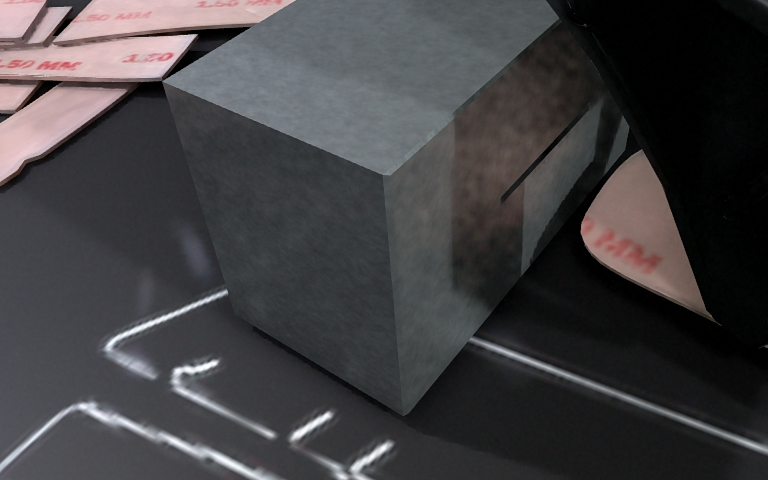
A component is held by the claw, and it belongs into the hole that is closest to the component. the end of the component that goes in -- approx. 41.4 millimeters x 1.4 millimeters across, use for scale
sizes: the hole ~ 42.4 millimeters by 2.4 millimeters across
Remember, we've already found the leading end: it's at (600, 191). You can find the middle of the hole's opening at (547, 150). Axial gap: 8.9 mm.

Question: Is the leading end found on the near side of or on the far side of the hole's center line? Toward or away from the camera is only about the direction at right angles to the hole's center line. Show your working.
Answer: Leading end at (600, 191), hole at (547, 150)
Gap along the axis ≈ 8.9 mm
Pushed straight in, it lands at (568, 179)
Its miss has a component of 29.4 px to the far side
Scale that way ≈ 1.3 px/mm
Offset = 29.4 / 1.3 = 22.6 mm
Answer: far side
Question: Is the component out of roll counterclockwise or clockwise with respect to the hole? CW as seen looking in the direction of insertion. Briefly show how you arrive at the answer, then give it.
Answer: Across its leading end, its midline runs from (575, 228) to (624, 157)
Matched to the hole, that would run from (575, 219) to (623, 165)
So it's rolled about 14° counterclockwise
Answer: counterclockwise
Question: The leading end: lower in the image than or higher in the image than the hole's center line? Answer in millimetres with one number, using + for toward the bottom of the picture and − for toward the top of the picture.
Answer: +4.8
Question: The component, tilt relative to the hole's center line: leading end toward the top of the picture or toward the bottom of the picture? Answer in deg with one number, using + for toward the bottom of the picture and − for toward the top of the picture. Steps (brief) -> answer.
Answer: Leading end at (600, 191)
10 mm back along its center line: (638, 205)
If it were straight, that would be at (638, 205)
The difference has a component of 0.7 px toward the top of the picture
At about 4.15 px/mm, that's 0.7 / 4.15 = 0.2 mm
Its rear end leans asin(0.2 / 10) = 1° that way, so its leading end points toward the bottom of the picture
Answer: +1
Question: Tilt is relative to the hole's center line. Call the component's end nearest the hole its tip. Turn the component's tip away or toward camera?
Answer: toward
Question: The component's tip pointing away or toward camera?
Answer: away
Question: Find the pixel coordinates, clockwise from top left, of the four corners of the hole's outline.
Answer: (590, 101), (588, 110), (500, 206), (500, 197)
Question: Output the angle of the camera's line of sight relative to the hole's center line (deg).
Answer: 71 degrees
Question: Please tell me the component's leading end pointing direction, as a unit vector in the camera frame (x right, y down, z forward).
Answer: [-0.77, -0.36, 0.53]
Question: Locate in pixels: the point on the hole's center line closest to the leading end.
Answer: (583, 163)
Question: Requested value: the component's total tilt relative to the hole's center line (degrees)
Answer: 4 degrees
